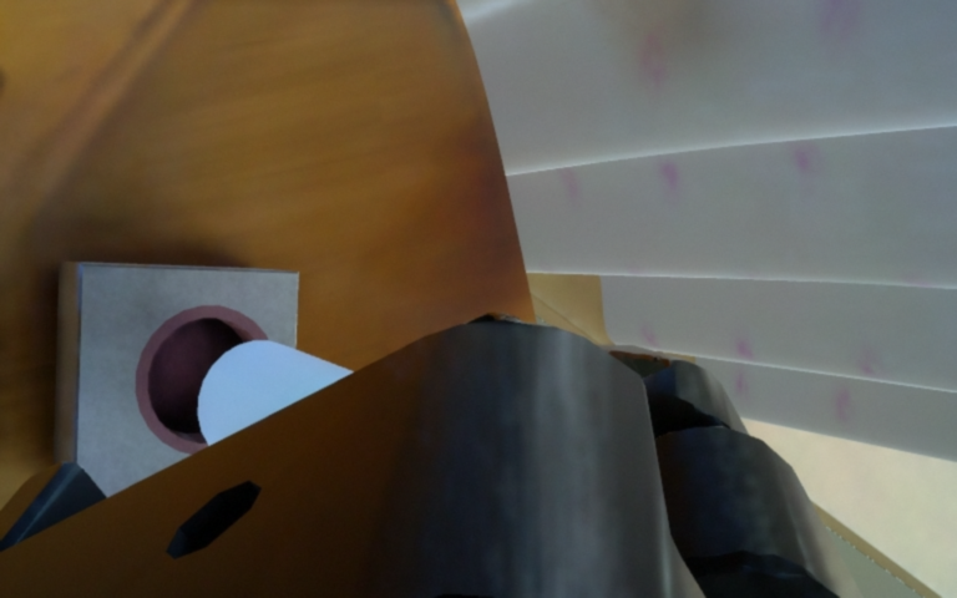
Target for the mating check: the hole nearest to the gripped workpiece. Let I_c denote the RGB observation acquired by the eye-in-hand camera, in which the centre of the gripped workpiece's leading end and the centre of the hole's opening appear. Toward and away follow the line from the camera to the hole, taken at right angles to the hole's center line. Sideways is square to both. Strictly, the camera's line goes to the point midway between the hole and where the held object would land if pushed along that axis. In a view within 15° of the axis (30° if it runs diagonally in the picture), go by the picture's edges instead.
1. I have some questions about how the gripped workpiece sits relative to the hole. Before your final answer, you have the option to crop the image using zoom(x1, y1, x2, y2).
zoom(80, 230, 390, 540)
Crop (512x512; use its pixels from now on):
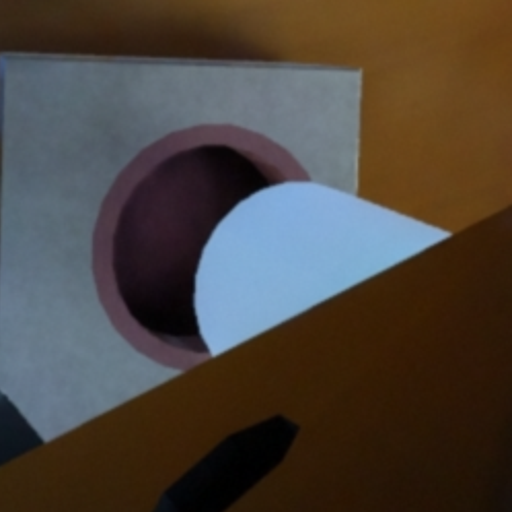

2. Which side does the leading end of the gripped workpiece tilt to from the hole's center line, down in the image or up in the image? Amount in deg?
2° up

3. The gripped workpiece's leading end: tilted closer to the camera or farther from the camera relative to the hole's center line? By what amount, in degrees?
1° closer

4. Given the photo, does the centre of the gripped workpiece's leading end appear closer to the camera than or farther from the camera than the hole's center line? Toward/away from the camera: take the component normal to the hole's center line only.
Farther

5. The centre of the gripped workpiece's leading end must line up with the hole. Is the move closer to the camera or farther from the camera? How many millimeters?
4.7 mm closer

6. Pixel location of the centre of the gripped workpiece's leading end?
(292, 286)

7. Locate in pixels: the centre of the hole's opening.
(213, 248)

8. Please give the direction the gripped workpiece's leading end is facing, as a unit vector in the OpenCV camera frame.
[-0.47, -0.08, 0.88]

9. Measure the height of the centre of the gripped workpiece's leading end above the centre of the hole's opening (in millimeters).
20.6

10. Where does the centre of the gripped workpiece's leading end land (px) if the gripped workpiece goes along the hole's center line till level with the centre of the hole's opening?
(246, 264)

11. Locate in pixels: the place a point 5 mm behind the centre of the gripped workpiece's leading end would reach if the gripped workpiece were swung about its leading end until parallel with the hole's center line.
(304, 292)
